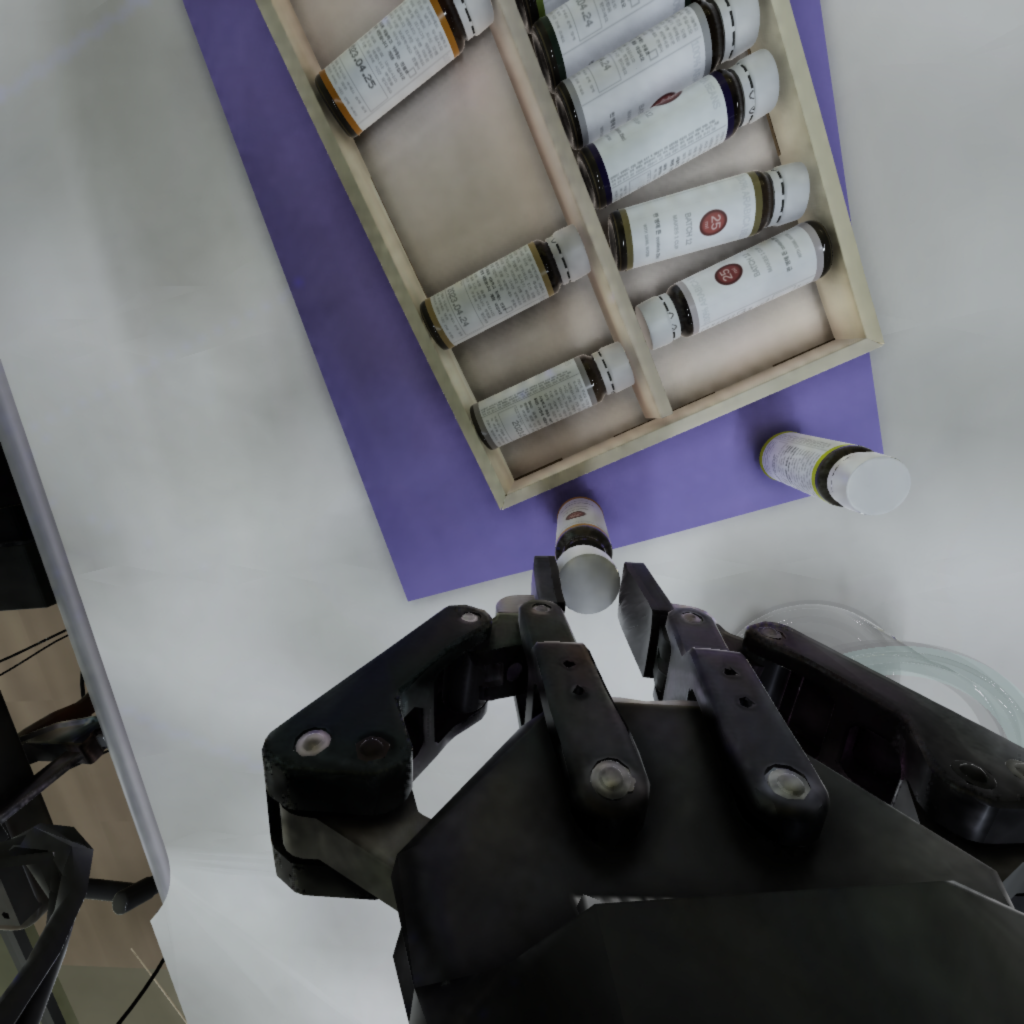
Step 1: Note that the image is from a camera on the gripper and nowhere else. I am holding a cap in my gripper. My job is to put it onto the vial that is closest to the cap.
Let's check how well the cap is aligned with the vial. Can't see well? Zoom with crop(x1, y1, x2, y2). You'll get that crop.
crop(500, 510, 620, 630)
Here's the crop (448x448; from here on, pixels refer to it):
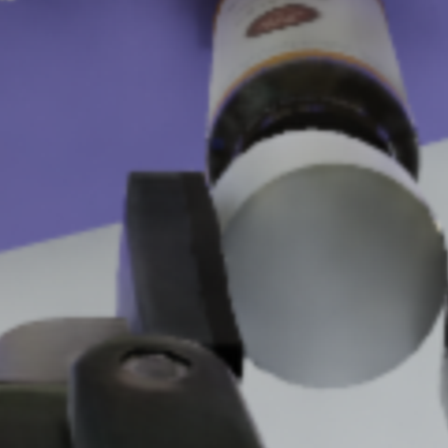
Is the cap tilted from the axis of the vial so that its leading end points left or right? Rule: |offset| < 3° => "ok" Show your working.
Leading end at (309,233)
10 mm back along its center line: (324,265)
If it were straight, that would be at (312,274)
The difference has a component of 13.2 px right
At about 11.16 px/mm, that's 13.2 / 11.16 = 1.2 mm
Its tail end leans asin(1.2 / 10) = 7° that way, so its leading end points left
Answer: Left
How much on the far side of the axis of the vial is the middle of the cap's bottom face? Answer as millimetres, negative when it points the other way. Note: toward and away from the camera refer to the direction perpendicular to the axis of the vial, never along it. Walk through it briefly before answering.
Leading end at (309,233), vial at (315,191)
Gap along the axis ≈ 21.8 mm
Pushed straight on, it lands at (302,159)
Its miss has a component of 33.4 px closer to the camera
Scale that way ≈ 8.81 px/mm
Offset = 33.4 / 8.81 = 3.8 mm
Answer: -3.8
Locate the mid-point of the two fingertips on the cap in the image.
(310,277)
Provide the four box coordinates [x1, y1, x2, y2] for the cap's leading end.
[201, 128, 416, 337]
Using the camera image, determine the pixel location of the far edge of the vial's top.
(322,271)
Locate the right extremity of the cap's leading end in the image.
(416,222)
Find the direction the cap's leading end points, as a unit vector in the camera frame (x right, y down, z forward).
[0.00, -0.17, 0.99]
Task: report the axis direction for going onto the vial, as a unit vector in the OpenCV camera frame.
[0.11, -0.25, 0.96]
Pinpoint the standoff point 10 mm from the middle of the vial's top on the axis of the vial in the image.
(318,225)
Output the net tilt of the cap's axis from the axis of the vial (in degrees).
8°
